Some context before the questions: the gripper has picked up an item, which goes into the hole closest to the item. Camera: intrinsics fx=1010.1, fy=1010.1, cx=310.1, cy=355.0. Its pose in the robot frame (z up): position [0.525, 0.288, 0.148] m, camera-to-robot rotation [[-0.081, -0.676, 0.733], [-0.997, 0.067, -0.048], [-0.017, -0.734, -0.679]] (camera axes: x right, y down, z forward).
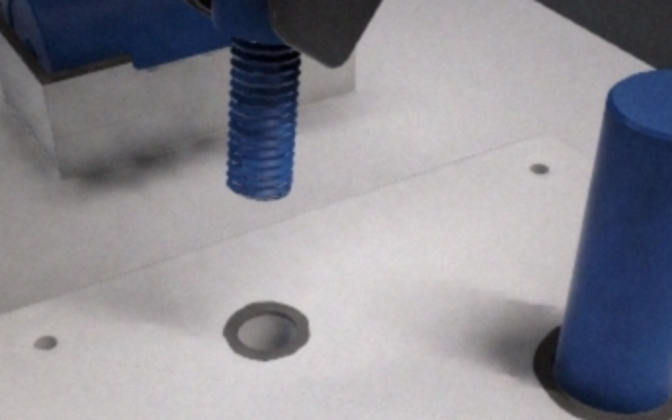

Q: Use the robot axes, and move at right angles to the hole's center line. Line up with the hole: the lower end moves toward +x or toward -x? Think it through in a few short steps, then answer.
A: Move to the right ≈ -0.1 mm, along [-0.01, -1.00, 0.00]
Move further from the camera ≈ 3.0 mm, along [1.00, -0.01, 0.00]
x: -0.1 × -0.01 + 3.0 × 1.0 = 3.0 mm
Answer: +x

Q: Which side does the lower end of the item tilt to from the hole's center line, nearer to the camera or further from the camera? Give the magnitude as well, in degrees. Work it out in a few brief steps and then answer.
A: If it were straight, the item would be seen about 57° from end-on
It's seen about 64° from end-on
Its rear end leans 64 - 57 = 7° further from the camera, so its lower end points nearer to the camera
Answer: 7° nearer

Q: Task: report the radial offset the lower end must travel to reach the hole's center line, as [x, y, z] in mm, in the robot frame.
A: [3.0, 0.1, 0.0]

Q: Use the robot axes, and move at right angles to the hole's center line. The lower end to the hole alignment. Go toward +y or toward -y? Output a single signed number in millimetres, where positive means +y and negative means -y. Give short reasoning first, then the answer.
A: Move to the right ≈ -0.1 mm, along [-0.01, -1.00, 0.00]
Move further from the camera ≈ 3.0 mm, along [1.00, -0.01, 0.00]
y: -0.1 × -1.0 + 3.0 × -0.01 = 0.1 mm
Answer: +0.1

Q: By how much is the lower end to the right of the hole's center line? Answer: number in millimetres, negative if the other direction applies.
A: +0.1

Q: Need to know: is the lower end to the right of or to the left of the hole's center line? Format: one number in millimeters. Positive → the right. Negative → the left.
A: +0.1

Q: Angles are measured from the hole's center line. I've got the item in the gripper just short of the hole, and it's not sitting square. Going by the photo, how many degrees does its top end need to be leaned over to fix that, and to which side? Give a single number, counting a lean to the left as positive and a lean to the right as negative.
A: 7°

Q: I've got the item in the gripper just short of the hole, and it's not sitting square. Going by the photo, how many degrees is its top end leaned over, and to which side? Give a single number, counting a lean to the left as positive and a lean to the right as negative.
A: -7°

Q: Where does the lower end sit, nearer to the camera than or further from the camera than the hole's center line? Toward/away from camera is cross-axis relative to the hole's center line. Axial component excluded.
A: nearer

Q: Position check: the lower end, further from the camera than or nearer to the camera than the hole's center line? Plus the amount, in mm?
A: 3.0 mm nearer

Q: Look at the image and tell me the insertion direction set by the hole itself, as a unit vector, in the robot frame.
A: [0.00, 0.00, -1.00]
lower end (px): x=259, y=187
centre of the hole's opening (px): x=267, y=330
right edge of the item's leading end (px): x=292, y=189
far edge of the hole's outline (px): x=265, y=310
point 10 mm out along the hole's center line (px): x=263, y=275
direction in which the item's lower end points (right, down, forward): [-0.09, 0.81, 0.57]
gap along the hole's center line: 26.4 mm
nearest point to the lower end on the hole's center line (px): x=257, y=174
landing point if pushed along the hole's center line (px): x=268, y=343
